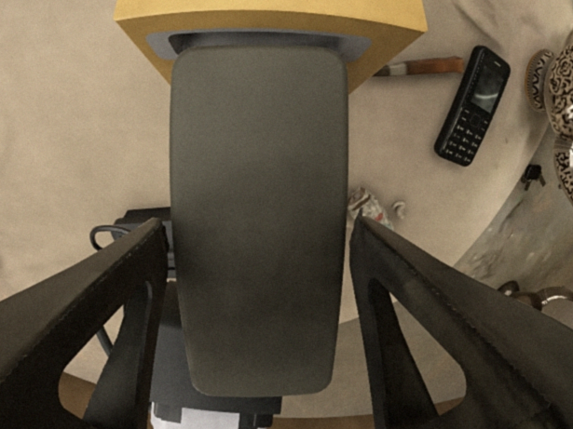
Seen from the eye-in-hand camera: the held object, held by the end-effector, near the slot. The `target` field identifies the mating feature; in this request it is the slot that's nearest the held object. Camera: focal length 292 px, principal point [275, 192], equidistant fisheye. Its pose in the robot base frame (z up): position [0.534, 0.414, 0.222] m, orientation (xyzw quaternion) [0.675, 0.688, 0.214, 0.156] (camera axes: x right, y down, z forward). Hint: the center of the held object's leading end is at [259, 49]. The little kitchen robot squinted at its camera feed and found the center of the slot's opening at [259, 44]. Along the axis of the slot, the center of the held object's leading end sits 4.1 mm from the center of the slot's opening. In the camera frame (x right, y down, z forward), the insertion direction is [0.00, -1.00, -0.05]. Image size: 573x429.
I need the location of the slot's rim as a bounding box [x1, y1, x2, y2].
[165, 34, 353, 59]
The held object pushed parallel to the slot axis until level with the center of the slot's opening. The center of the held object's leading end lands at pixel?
[260, 38]
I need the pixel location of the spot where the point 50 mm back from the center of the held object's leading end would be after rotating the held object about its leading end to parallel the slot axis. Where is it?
[258, 208]
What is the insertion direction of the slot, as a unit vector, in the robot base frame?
[-0.88, 0.00, -0.47]
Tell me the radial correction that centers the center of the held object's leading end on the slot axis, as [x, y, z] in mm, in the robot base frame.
[2.2, -0.2, -4.1]
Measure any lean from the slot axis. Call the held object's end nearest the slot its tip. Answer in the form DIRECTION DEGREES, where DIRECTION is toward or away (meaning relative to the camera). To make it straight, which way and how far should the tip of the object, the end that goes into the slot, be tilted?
away 4
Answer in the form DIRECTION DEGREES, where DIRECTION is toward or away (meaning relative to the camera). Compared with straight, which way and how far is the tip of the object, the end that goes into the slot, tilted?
toward 4
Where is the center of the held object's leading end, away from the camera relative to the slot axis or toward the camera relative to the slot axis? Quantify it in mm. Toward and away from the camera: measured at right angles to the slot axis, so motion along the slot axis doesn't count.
toward, 5 mm
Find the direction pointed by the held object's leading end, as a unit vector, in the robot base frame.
[-0.92, 0.00, -0.40]
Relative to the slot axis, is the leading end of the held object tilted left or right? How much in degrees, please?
0°
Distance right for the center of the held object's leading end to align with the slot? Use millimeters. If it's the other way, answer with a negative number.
0
